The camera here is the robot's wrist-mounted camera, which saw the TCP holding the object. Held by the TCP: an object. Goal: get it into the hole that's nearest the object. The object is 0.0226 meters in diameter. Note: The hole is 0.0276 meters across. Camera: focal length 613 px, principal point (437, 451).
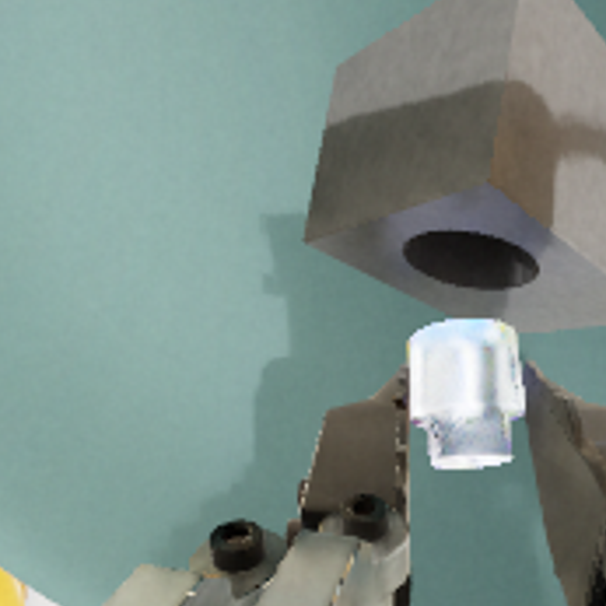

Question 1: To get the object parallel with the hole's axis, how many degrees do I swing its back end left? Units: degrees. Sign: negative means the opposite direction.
+13

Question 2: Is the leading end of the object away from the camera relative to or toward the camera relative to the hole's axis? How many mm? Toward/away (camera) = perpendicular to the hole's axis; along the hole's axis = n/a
away, 3.1 mm

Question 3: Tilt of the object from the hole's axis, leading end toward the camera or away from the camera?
away
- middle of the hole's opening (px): (470, 263)
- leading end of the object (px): (461, 336)
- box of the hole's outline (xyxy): [402, 230, 539, 289]
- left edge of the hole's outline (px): (402, 251)
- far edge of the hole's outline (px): (466, 287)
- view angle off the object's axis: 68 deg
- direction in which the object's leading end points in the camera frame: [-0.07, -0.98, 0.19]
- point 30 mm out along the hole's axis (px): (446, 408)
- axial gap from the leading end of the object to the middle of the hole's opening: 14.2 mm
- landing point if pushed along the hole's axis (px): (472, 269)
